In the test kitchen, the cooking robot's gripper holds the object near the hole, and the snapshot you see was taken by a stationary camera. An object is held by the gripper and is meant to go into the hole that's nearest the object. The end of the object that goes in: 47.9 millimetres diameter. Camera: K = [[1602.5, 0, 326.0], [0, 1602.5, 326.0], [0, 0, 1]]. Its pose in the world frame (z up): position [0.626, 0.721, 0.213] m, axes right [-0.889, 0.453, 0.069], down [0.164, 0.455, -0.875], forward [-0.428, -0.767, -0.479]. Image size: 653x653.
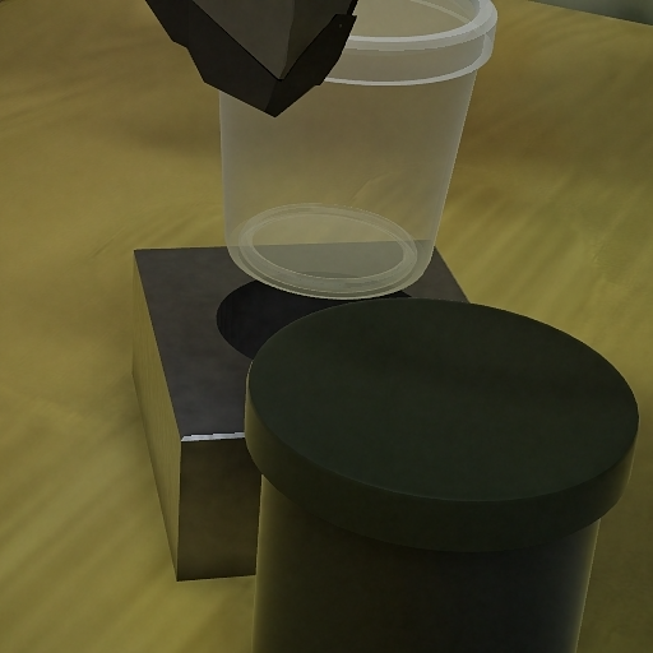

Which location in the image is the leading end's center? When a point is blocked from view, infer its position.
[327, 253]
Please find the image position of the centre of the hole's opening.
[326, 321]
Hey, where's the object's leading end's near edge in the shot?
[323, 302]
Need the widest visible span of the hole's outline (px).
220
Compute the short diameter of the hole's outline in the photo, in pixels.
105
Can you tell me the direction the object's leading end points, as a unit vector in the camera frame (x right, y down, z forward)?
[-0.09, 0.87, 0.49]
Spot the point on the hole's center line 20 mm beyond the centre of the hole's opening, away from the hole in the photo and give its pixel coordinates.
[332, 240]
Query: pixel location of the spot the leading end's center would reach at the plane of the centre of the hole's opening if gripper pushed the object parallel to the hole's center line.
[321, 325]
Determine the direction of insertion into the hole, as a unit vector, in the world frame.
[0.00, 0.00, -1.00]
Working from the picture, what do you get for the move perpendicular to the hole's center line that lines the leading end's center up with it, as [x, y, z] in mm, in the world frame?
[-1.9, -1.3, 0.0]
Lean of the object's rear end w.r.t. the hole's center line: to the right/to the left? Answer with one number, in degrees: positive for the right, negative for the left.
1
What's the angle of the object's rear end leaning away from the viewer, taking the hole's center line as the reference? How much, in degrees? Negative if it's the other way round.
-1
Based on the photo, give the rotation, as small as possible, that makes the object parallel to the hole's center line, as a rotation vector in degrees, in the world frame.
[1, 1, 0]
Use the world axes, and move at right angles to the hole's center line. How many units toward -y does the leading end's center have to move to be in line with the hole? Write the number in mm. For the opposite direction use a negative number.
1.3
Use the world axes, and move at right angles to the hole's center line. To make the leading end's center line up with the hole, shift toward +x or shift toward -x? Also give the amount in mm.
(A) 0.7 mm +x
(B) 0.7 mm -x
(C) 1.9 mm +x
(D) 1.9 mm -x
D
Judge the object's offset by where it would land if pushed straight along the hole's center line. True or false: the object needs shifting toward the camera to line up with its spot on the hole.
False
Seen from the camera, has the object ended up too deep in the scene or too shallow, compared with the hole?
Too shallow
